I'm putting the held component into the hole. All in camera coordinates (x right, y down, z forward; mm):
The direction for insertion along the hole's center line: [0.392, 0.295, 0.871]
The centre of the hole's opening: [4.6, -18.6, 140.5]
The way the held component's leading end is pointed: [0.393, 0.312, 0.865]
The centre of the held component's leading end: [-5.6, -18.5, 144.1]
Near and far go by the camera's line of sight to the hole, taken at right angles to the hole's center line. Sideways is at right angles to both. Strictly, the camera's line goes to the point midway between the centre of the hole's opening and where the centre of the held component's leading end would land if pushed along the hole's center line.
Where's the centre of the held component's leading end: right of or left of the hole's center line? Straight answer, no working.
Left
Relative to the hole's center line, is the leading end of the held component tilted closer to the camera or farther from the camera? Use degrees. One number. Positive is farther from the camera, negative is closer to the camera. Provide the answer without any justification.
-0.8
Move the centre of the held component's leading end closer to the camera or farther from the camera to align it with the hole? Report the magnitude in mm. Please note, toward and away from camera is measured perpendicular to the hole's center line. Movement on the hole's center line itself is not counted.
Closer, 7 mm
